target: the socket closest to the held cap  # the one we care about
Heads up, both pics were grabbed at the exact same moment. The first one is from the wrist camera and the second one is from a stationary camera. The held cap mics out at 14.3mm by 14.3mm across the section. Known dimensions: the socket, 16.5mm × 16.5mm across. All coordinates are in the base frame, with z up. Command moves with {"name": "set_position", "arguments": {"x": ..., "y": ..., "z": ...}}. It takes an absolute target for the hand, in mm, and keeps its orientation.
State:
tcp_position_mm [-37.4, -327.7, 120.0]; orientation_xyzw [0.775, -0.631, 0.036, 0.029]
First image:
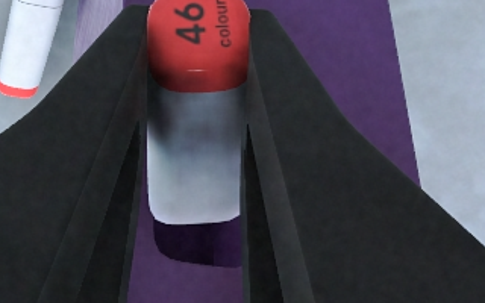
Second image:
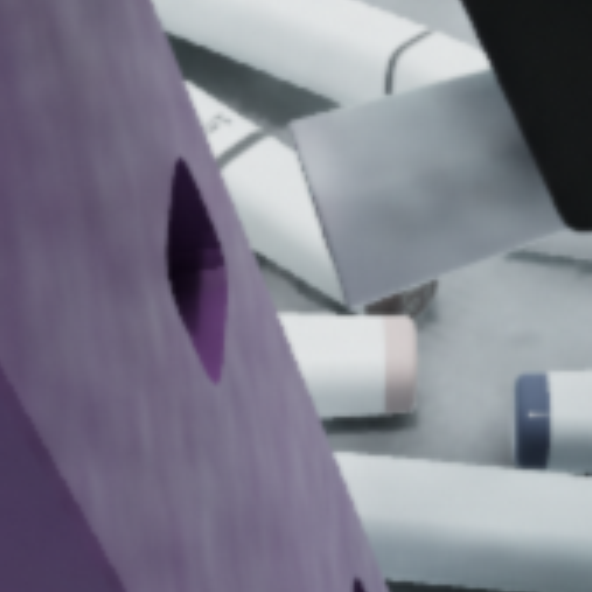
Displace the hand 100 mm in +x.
{"name": "set_position", "arguments": {"x": 62.6, "y": -327.7, "z": 120.0}}
